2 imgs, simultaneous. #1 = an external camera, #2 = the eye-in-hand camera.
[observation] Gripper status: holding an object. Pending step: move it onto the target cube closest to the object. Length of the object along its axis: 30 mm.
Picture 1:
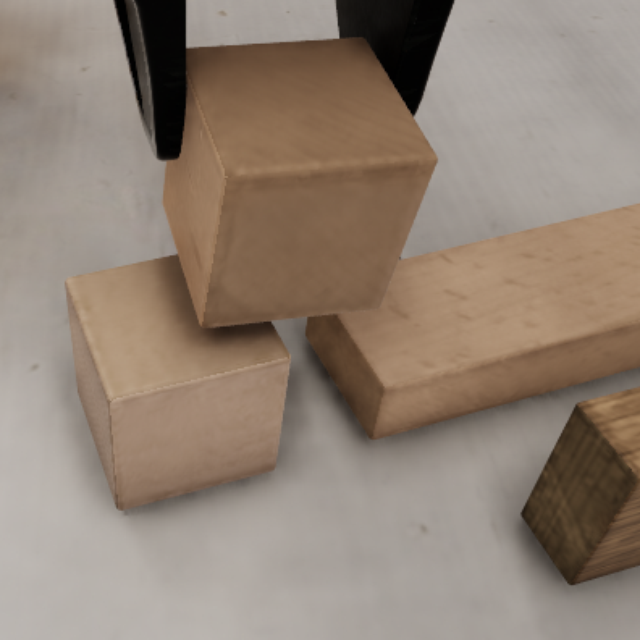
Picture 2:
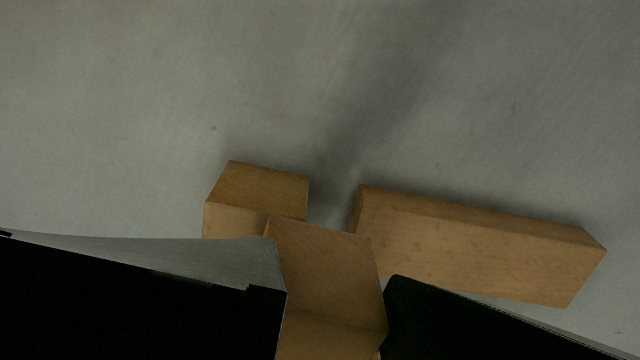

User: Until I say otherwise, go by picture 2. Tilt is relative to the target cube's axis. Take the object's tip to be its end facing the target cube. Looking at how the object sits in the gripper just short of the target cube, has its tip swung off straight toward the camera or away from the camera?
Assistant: Its tip has swung 6° toward the camera.
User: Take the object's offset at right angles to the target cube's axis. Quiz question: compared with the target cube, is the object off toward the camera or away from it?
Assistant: Toward it
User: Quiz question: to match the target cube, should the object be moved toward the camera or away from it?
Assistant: Away from it
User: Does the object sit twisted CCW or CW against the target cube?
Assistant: It sits twisted 5° CW.
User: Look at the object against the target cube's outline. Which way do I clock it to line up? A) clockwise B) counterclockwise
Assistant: B
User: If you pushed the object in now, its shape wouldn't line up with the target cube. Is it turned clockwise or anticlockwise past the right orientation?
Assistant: It's turned clockwise past it.
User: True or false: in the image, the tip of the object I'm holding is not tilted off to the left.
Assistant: False
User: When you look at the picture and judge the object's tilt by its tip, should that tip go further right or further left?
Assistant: The tip should go further right.
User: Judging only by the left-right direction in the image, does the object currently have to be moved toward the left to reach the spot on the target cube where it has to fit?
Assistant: Yes
